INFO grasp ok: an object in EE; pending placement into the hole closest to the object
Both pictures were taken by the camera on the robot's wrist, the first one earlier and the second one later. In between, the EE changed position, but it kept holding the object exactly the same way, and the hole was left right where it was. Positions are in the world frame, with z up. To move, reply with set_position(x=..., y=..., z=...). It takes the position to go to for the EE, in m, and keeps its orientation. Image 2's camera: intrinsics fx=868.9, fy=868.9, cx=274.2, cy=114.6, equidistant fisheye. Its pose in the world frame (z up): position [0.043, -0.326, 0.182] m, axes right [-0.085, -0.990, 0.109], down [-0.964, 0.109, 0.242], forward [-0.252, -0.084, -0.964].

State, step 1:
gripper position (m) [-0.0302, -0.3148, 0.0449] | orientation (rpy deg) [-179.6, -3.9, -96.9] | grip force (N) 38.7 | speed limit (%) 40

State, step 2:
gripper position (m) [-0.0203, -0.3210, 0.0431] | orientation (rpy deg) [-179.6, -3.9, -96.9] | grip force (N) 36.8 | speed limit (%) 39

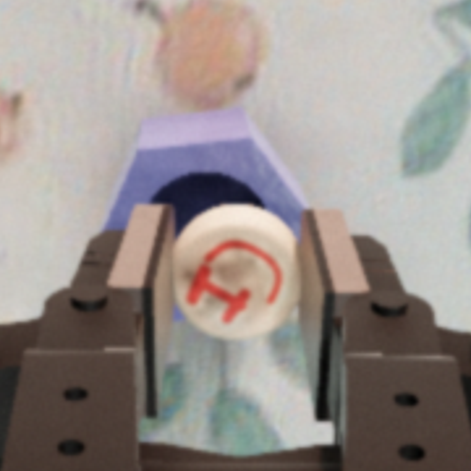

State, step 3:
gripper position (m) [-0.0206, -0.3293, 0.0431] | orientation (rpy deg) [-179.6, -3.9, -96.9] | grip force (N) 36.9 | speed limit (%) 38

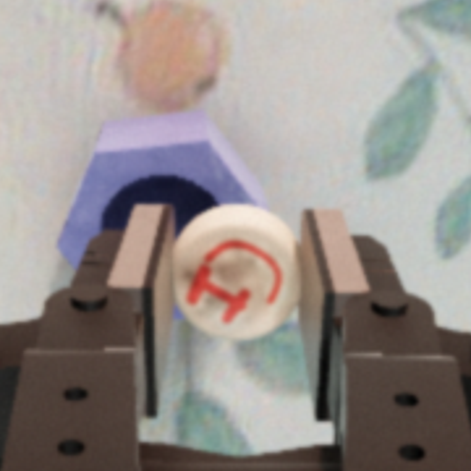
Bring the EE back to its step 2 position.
set_position(x=-0.0203, y=-0.3210, z=0.0431)

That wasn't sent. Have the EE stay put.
set_position(x=-0.0206, y=-0.3293, z=0.0431)
